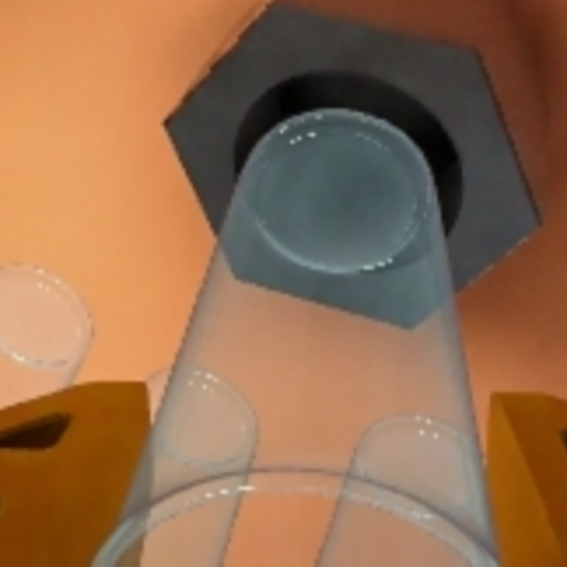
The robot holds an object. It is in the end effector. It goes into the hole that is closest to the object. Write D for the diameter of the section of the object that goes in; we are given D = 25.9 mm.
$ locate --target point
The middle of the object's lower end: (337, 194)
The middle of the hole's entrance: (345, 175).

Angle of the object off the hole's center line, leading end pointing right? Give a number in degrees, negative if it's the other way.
-9.5

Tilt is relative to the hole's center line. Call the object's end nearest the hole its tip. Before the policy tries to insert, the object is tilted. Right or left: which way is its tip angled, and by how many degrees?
Left, 9.5 degrees

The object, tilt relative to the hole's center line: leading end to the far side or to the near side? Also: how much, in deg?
3.6° to the far side

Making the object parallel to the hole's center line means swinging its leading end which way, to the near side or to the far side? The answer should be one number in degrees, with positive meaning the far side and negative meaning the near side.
-3.6
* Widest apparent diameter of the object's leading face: 196 px
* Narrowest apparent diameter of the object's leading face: 165 px
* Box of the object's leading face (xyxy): [239, 107, 436, 274]
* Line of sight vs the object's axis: 34.9°
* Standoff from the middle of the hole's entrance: 3.8 mm
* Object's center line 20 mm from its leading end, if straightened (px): (293, 307)
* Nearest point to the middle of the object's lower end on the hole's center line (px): (338, 193)
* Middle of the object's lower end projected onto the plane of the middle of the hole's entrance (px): (344, 176)
